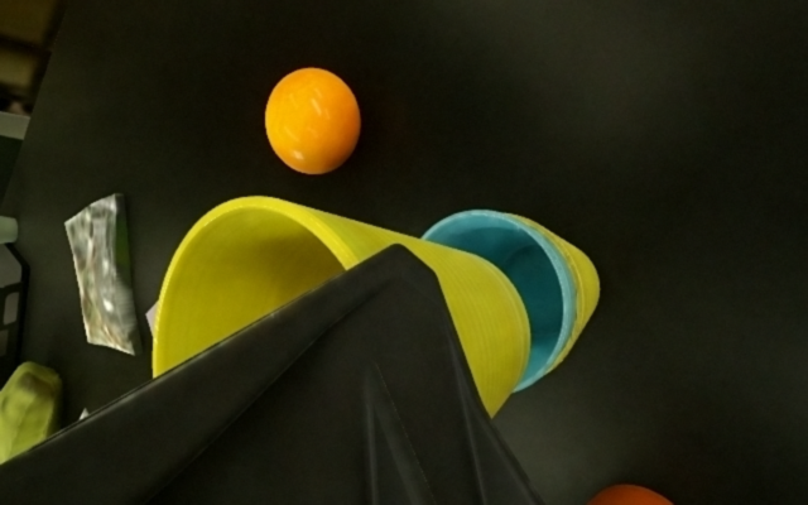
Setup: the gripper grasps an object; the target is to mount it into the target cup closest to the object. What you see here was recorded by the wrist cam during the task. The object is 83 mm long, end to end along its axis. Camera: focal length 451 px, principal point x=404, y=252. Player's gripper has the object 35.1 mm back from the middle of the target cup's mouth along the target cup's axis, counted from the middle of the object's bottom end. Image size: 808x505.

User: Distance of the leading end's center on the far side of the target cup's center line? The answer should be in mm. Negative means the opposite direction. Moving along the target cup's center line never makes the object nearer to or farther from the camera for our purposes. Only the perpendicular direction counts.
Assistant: -8.2
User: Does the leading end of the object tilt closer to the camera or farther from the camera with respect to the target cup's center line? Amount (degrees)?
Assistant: 0 deg
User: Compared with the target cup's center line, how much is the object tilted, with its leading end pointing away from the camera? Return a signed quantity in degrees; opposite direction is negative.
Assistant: 0
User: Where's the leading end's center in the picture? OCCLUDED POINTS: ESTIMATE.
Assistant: x=454, y=329
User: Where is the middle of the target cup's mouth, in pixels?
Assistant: x=474, y=302
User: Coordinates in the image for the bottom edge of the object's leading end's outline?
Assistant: x=476, y=409
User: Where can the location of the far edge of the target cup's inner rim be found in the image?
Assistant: x=406, y=320
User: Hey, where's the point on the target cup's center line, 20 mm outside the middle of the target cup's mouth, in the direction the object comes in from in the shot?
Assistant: x=451, y=307
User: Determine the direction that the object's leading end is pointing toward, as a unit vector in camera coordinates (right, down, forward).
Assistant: [0.59, -0.01, 0.81]
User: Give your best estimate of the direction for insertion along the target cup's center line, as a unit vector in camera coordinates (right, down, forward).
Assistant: [0.59, -0.01, 0.81]
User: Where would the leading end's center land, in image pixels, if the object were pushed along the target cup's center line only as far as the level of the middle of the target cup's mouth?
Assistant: x=497, y=317
